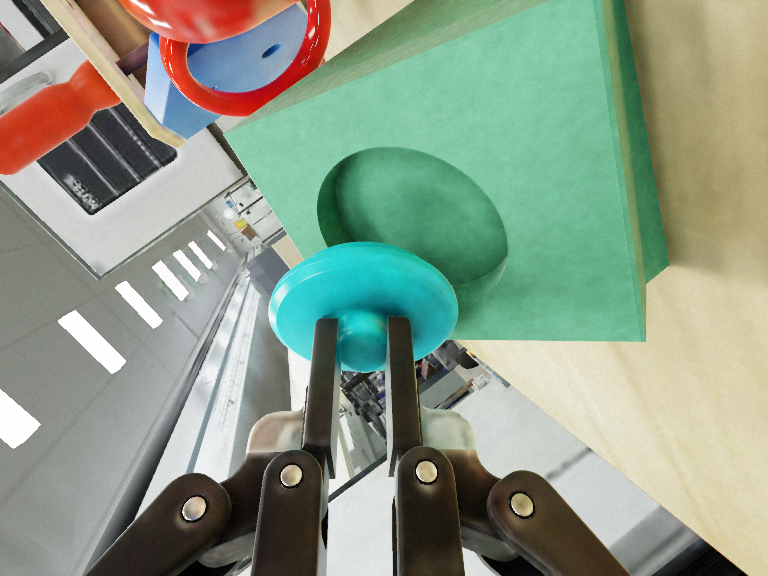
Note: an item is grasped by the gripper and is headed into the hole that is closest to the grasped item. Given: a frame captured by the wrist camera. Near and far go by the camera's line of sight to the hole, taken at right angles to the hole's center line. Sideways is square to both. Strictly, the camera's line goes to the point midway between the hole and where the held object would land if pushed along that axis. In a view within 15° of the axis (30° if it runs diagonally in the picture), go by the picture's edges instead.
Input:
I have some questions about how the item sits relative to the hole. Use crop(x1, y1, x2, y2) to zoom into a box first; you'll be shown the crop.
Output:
crop(220, 0, 640, 420)
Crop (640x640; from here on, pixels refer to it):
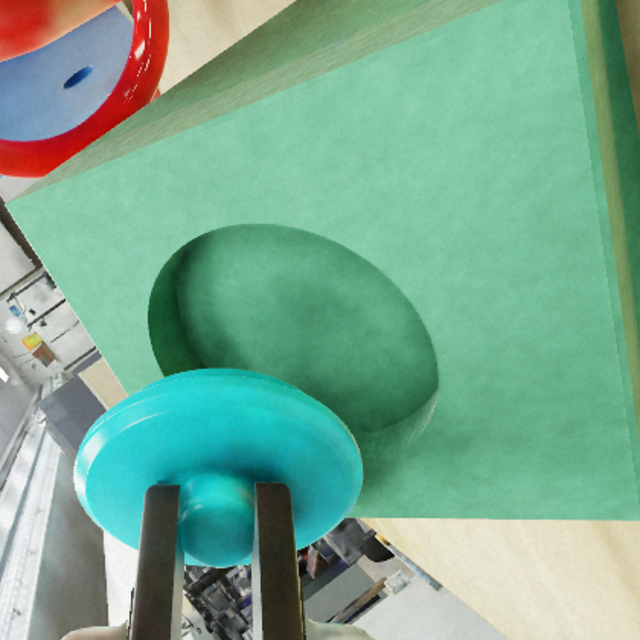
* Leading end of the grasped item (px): (220, 451)
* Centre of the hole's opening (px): (282, 366)
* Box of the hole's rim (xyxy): [148, 223, 438, 473]
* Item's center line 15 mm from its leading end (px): (219, 509)
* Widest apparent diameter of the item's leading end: 231 px
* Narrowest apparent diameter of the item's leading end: 152 px
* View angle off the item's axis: 48.5 deg
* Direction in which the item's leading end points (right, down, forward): [-0.01, -0.74, 0.68]
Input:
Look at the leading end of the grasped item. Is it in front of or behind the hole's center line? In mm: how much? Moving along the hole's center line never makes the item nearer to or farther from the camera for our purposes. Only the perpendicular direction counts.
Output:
Behind, 20.6 mm
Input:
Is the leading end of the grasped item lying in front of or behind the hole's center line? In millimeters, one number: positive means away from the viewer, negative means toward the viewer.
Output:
+20.6
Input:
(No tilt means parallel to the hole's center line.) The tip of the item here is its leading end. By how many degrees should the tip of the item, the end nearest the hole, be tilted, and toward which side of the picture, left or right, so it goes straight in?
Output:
22.4° to the right
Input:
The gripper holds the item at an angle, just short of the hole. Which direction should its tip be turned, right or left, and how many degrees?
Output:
Right, 22.4 degrees
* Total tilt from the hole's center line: 23.7 deg
